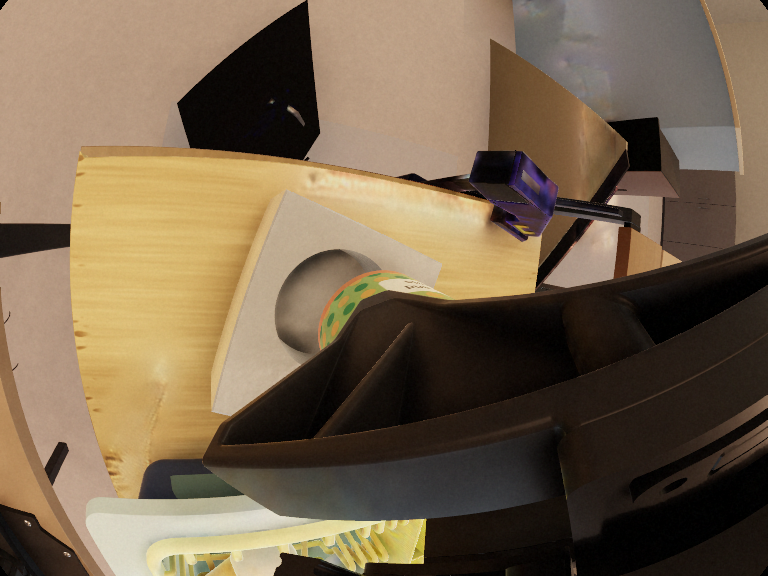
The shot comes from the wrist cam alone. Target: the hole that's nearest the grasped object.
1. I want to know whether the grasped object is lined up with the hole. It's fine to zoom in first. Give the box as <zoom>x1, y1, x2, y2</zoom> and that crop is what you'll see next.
<zoom>250, 190, 530, 470</zoom>
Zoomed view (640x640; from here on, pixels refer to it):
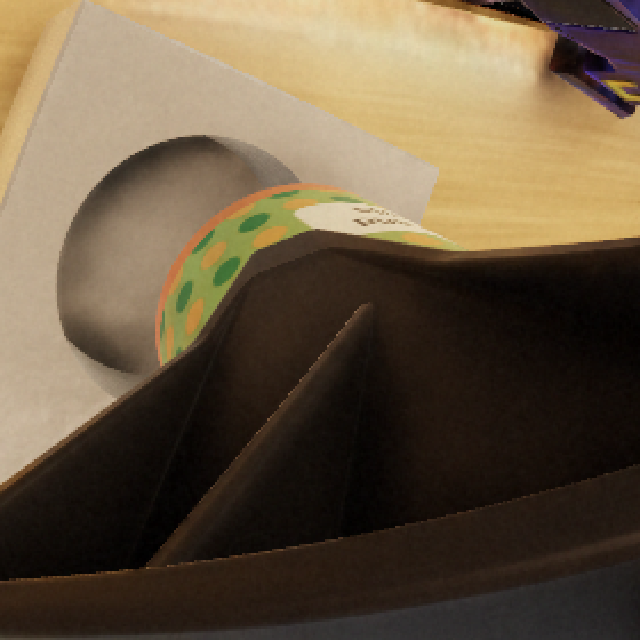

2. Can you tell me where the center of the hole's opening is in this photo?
(201, 282)

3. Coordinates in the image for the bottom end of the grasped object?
(294, 320)

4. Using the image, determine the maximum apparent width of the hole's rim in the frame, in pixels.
289

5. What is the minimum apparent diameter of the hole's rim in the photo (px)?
263

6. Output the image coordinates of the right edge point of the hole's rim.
(328, 265)

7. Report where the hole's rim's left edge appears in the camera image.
(56, 299)

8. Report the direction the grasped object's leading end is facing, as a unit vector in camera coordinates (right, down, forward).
[-0.35, -0.26, 0.90]

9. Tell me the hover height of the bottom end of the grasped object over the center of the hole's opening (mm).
12.0

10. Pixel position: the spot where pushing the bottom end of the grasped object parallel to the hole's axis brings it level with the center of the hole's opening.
(270, 306)

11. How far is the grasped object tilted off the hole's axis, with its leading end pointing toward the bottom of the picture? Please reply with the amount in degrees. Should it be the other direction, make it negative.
-5

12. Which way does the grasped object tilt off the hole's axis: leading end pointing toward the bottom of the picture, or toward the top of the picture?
up

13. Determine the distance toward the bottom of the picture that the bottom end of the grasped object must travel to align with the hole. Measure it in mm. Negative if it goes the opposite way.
-7.7

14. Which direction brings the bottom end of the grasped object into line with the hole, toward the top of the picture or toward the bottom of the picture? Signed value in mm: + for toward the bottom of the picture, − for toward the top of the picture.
-7.7

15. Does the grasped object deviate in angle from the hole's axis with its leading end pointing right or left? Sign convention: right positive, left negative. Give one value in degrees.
7

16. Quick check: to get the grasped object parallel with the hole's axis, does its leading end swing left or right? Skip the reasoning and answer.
left
